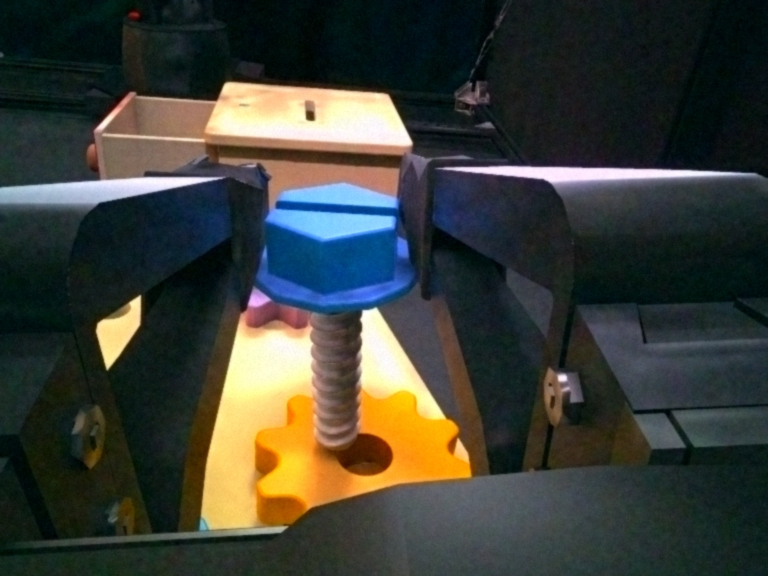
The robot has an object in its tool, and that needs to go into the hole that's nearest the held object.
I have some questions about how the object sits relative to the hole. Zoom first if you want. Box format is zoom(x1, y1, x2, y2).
zoom(210, 290, 480, 560)
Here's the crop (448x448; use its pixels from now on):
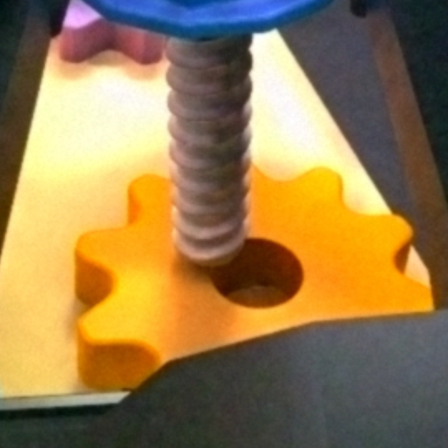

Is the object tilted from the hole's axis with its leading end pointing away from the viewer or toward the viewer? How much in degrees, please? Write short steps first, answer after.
If it were straight, the object would be seen about 46° from end-on
It's seen about 46° from end-on
Its tail end leans 46 - 46 = 0°
Answer: 0°

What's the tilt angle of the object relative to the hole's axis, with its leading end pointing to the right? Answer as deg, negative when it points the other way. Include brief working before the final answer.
Leading end at [210, 239]
30 mm back along its center line: [208, 70]
If it were straight, that would be at [225, 70]
The difference has a component of 16.4 px to the left
At about 7.67 px/mm, that's 16.4 / 7.67 = 2.1 mm
Its tail end leans asin(2.1 / 30) = 4° that way, so its leading end points to the right
Answer: 4

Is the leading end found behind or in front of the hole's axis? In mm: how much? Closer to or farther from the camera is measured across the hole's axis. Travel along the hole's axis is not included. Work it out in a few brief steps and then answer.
Leading end at [210, 239], hole at [256, 271]
Gap along the axis ≈ 3.2 mm
Pushed straight in, it lands at [209, 255]
Its miss has a component of 11.8 px away from the viewer
Scale that way ≈ 5.04 px/mm
Offset = 11.8 / 5.04 = 2.3 mm
Answer: 2.3 mm behind

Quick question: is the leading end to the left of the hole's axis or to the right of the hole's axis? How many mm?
7.1 mm left

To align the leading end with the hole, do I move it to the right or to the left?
right

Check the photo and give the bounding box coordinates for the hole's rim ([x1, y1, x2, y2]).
[210, 237, 302, 307]

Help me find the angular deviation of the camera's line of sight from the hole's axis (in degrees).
44

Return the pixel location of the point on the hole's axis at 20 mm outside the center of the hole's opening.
[269, 165]

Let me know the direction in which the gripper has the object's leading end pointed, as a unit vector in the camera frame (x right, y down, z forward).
[-0.03, 0.86, 0.51]
